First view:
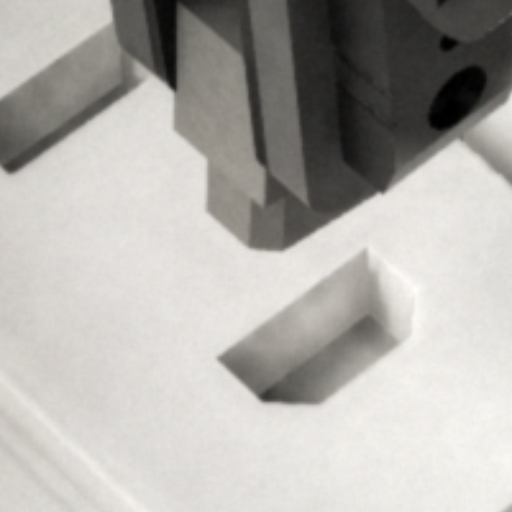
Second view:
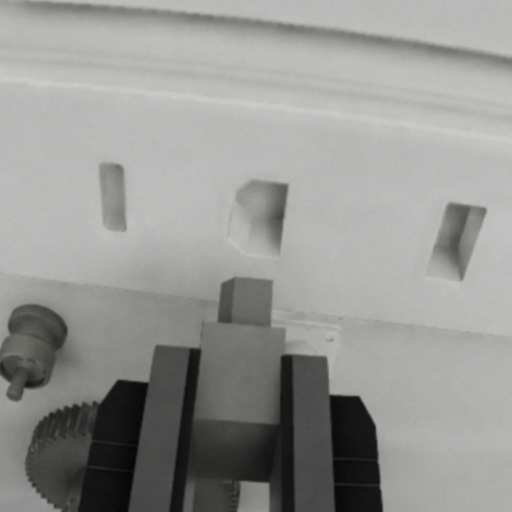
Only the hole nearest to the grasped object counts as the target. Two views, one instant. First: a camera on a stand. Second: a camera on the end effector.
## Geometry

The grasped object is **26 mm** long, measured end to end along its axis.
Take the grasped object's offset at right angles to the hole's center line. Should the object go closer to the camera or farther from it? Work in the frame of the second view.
Farther

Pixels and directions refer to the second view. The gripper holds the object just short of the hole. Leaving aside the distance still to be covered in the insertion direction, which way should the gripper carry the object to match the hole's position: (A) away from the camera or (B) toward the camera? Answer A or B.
A

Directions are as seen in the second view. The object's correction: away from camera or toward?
Away from the camera.

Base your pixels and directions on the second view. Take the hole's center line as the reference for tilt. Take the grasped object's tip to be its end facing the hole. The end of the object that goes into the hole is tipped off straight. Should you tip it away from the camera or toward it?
away

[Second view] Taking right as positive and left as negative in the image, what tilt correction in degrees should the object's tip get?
4°

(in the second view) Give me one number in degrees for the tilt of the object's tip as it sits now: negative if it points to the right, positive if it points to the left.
+4°
